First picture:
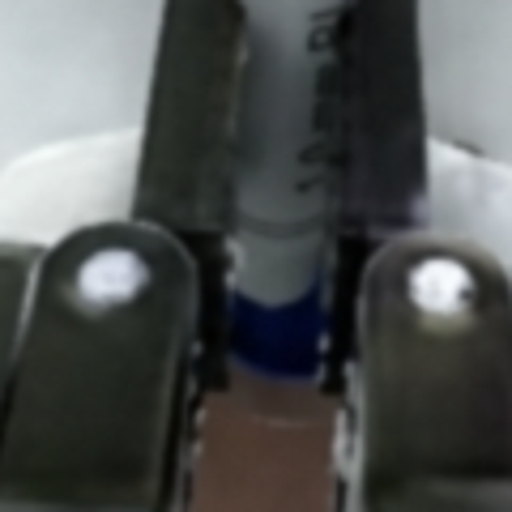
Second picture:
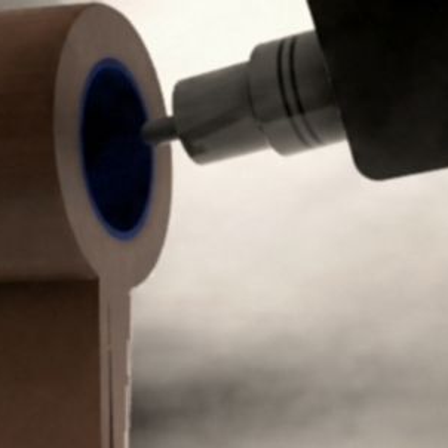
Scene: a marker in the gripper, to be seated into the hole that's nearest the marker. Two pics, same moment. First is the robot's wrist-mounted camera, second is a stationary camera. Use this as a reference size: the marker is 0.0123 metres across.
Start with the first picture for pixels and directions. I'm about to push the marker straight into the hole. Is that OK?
No. Tilt the marker's back end 10.6° further from the camera, pivoting on its leading end. Shift the marker 3.0 mm to the right. Then guide it straight in.
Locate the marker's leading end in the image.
(270, 303)
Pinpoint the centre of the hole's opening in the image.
(296, 315)
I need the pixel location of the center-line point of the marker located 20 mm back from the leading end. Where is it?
(279, 190)
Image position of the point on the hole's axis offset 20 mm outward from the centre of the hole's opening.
(310, 180)
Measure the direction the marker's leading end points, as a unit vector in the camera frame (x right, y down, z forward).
[-0.10, 0.70, 0.70]
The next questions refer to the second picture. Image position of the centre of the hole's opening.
(118, 150)
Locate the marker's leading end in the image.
(142, 136)
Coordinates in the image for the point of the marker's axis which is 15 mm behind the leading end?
(259, 104)
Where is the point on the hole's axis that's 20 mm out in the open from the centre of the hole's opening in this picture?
(286, 140)
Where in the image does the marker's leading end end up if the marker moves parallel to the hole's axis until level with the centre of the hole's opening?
(127, 137)
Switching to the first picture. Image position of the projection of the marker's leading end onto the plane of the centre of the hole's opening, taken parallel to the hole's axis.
(269, 315)
